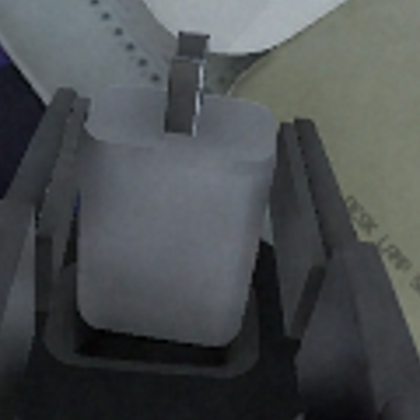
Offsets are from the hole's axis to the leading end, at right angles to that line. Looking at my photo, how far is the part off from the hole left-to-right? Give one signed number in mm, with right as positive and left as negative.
+2 mm
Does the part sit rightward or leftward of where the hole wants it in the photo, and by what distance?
Rightward, 2 mm
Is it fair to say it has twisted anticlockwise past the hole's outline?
No
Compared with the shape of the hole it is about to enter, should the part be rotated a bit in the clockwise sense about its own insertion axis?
No
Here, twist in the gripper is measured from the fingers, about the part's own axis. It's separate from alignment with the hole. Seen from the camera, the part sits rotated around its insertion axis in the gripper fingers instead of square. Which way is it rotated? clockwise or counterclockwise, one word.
clockwise
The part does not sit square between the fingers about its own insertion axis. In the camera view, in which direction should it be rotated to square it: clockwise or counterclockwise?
Counterclockwise
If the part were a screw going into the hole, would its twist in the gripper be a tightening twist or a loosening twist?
It would be a tightening twist of 6 degrees.
